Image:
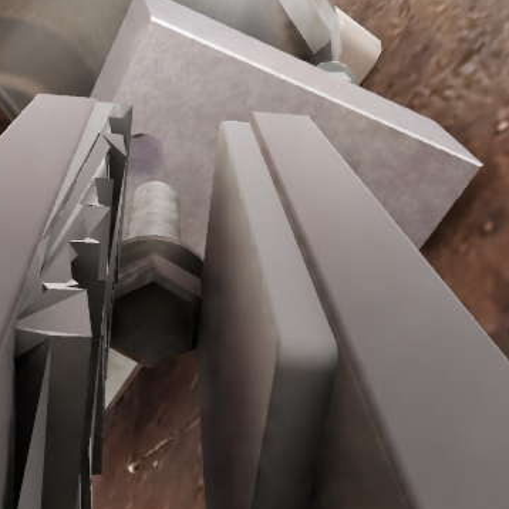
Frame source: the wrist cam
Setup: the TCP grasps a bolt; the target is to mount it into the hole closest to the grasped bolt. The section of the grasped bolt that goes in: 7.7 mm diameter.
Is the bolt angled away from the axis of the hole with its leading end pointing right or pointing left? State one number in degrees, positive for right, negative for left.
+5
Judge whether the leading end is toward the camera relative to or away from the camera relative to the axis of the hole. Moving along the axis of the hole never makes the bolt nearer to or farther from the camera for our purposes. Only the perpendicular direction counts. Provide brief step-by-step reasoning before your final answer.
Leading end at (155, 204), hole at (141, 156)
Gap along the axis ≈ 24.0 mm
Pushed straight in, it lands at (141, 141)
Its miss has a component of 14.5 px toward the camera
Scale that way ≈ 4.82 px/mm
Offset = 14.5 / 4.82 = 3.0 mm
So: Toward
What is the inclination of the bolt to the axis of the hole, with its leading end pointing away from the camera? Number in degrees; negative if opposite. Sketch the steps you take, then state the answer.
Leading end at (155, 204)
30 mm back along its center line: (152, 293)
If it were straight, that would be at (181, 321)
The difference has a component of 31.2 px toward the camera
At about 6.44 px/mm, that's 31.2 / 6.44 = 4.8 mm
Its rear end leans asin(4.8 / 30) = 9° that way, so its leading end points away from the camera
So: +9
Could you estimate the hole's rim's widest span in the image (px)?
50
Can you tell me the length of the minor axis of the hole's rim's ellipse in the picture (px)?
45
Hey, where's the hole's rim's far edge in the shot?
(146, 178)
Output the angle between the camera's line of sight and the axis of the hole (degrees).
26
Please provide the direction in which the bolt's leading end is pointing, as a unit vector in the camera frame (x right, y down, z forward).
[0.02, -0.40, 0.92]
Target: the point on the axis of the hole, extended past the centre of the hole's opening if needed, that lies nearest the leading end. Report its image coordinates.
(155, 220)
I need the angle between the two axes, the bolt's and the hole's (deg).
11
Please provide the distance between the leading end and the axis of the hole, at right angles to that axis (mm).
3.1
